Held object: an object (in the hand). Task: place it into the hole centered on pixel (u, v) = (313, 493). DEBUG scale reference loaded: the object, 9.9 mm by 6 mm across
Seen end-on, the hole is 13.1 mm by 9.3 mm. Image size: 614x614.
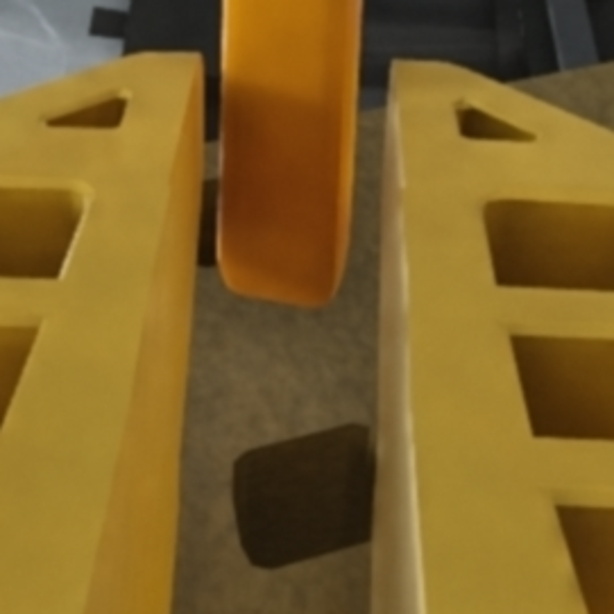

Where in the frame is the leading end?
x=282, y=272
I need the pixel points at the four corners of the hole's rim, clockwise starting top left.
x=222, y=456, x=374, y=417, x=407, y=531, x=246, y=577
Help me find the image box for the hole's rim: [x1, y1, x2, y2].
[222, 417, 407, 577]
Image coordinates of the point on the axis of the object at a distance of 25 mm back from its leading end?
x=289, y=66
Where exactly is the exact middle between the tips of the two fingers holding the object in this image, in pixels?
x=295, y=98
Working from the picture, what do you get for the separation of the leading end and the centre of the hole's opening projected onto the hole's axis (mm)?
16.5 mm
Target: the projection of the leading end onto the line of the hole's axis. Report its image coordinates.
x=321, y=392
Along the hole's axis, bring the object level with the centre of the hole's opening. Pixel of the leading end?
x=278, y=376
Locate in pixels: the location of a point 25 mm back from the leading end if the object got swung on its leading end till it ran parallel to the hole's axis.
x=290, y=68
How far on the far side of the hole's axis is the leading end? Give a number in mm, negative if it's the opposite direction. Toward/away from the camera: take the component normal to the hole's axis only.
+9.4
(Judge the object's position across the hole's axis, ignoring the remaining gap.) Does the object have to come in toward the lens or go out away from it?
in
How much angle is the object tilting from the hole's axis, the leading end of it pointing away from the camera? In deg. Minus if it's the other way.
0
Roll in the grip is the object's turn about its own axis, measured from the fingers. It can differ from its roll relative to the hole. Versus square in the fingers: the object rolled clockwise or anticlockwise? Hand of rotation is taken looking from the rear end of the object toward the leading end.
Clockwise
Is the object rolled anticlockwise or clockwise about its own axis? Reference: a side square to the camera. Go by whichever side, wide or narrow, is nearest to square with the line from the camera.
Clockwise
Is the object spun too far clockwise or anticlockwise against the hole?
clockwise
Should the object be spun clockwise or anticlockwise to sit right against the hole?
anticlockwise
